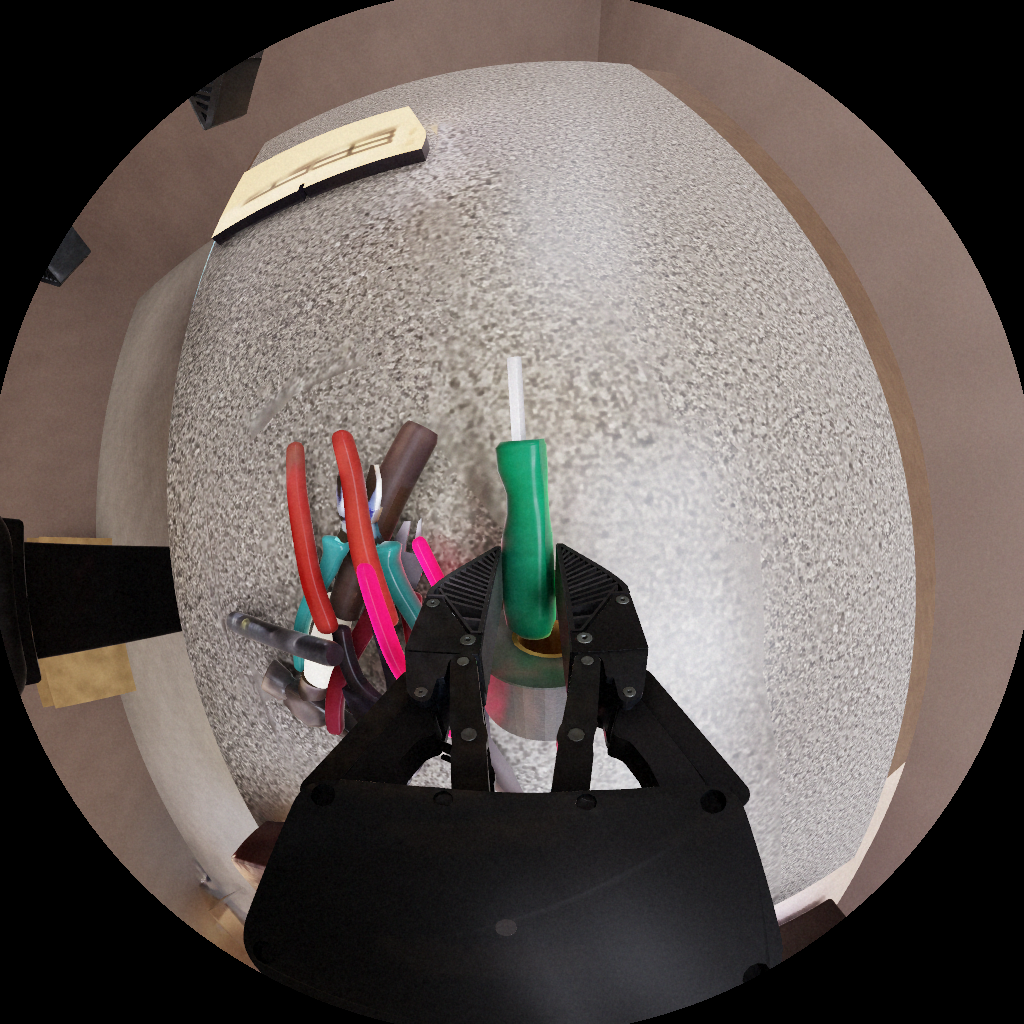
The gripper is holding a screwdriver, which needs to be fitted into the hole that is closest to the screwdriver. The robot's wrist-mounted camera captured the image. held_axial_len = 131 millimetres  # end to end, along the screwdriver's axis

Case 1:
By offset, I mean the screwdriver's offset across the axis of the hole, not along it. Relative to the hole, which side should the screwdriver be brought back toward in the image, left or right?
Right

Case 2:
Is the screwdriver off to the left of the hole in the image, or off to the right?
It's off to the left.

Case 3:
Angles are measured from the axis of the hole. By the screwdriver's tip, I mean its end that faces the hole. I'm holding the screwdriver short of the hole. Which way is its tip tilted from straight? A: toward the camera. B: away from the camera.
A

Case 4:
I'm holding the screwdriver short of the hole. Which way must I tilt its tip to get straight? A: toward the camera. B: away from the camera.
B

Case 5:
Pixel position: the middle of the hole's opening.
(546, 637)

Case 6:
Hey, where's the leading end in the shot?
(533, 634)

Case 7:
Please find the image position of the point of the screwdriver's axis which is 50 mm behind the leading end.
(528, 539)

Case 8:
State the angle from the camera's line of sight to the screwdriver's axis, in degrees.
58°

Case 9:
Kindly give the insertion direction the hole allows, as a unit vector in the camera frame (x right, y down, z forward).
[0.06, 0.95, 0.31]

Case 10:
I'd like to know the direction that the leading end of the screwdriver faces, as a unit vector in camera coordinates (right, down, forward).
[0.07, 0.97, 0.22]

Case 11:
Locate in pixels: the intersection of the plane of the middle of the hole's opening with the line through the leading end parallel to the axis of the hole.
(533, 637)

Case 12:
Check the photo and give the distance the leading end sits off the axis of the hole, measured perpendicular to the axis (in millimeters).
6.5 mm
